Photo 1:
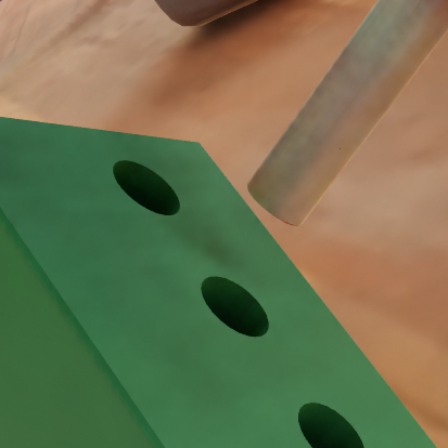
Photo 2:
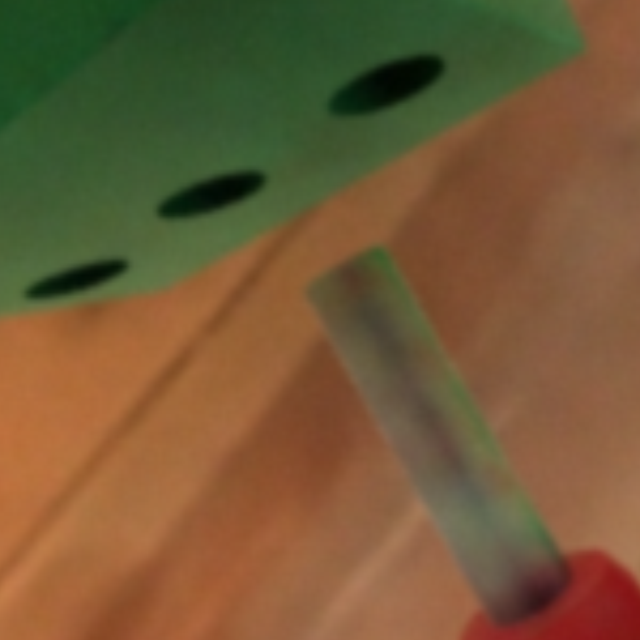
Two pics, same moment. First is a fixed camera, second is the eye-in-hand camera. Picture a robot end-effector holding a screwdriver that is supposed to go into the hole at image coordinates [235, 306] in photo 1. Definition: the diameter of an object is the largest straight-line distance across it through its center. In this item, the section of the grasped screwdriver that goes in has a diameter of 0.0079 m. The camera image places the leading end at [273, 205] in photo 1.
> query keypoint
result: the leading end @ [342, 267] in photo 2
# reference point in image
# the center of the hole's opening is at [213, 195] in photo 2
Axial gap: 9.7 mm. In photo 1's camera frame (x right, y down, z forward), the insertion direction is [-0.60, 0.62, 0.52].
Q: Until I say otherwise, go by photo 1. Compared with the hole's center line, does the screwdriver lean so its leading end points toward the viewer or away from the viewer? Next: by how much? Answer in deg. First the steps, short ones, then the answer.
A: If it were straight, the screwdriver would be seen about 67° from end-on
It's seen about 74° from end-on
Its back end leans 74 - 67 = 7° away from the viewer, so its leading end points toward the viewer
Answer: 7° toward

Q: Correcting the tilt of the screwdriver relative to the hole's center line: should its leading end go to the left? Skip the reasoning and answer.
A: Yes

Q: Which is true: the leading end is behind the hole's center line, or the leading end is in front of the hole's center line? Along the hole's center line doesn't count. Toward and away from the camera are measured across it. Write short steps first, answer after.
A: Photo 1: leading end at [273, 205], hole at [235, 306]
Photo 2: leading end at [342, 267], hole at [213, 195]
Let g be the gap along the axis, d the offset away from photo 1's camera, and s the offset to the right in photo 1
s ≈ -3.9 mm
In photo 1 it looks 11.7 mm out along the axis: 0.87 g + 0.49 d + 0.01 s = 11.7
In photo 2 it looks 7.7 mm across the axis (right is positive): 0.93 d - 0.37 s = 7.7
Solving: g = 9.7 mm, d = 6.7 mm
Answer: Behind
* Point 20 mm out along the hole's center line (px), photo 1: [343, 177]
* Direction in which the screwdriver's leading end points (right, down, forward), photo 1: [-0.58, 0.70, 0.41]
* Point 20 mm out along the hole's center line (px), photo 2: [299, 420]
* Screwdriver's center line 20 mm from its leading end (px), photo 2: [463, 479]
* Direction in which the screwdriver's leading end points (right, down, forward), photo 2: [-0.50, -0.86, 0.06]
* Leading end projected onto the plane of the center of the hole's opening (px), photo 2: [300, 162]
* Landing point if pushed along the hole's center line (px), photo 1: [226, 263]
